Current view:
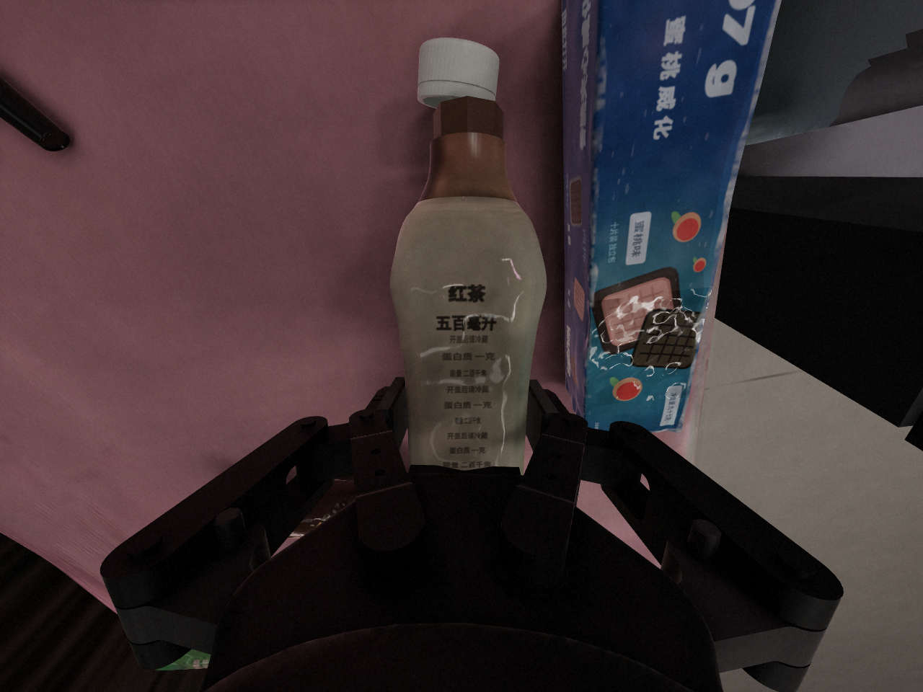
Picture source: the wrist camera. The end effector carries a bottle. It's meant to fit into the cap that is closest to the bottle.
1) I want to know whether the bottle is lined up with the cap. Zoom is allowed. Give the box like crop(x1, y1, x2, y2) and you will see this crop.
crop(270, 10, 590, 330)
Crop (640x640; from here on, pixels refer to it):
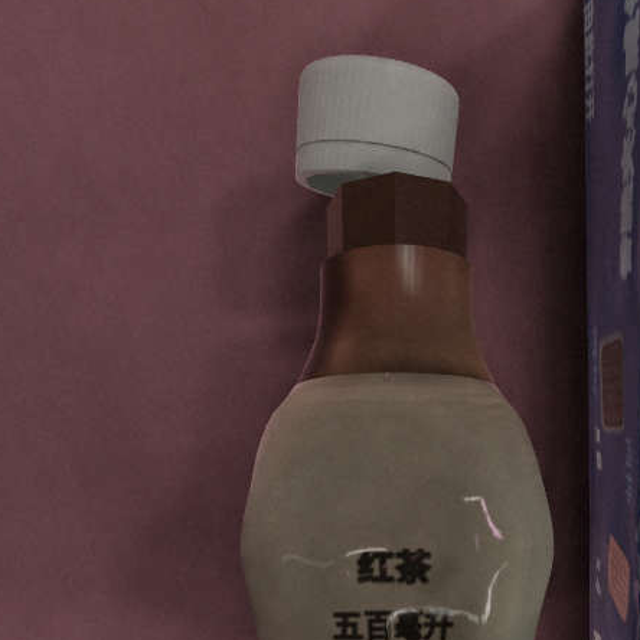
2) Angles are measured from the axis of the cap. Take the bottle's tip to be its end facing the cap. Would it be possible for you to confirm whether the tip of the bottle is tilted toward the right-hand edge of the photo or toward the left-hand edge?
It is tilted toward the left-hand edge.
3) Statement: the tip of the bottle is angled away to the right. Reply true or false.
false
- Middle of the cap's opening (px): (372, 190)
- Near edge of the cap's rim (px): (372, 175)
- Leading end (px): (397, 206)
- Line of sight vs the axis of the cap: 80.7°
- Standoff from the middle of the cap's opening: 0.0045 m
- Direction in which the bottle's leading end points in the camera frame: [0.00, -0.96, -0.28]
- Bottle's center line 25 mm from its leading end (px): (395, 357)
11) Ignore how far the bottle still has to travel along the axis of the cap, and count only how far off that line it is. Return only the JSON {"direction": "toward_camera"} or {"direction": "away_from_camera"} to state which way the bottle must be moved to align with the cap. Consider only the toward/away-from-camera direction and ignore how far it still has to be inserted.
{"direction": "away_from_camera"}
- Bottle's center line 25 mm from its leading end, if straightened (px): (382, 359)
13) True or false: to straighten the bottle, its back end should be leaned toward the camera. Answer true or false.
false
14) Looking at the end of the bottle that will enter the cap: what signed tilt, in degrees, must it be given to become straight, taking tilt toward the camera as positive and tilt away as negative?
12.5°
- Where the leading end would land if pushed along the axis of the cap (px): (400, 174)
